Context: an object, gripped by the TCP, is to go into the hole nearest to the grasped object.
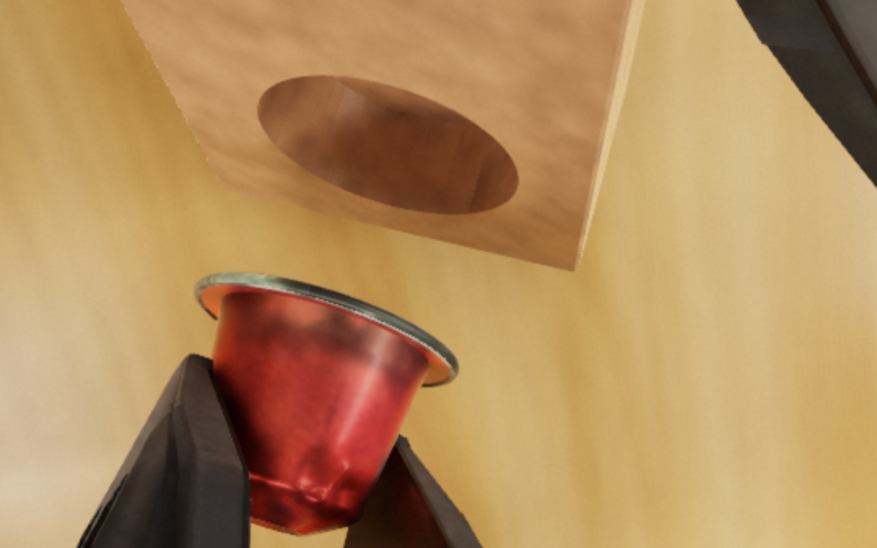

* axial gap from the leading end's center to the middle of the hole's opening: 29 mm
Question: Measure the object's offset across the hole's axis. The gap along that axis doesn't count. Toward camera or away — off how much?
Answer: 4 mm toward the camera.
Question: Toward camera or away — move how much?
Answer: 4 mm away from the camera.
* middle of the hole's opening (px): x=386, y=151
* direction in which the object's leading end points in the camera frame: [0.29, -0.93, 0.22]
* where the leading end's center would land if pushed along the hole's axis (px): x=387, y=139
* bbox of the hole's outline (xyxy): [257, 75, 518, 214]
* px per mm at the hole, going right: 7.0
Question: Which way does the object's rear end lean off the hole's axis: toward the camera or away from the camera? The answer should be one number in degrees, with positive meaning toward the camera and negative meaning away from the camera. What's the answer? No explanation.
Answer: -0.3
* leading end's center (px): x=328, y=327
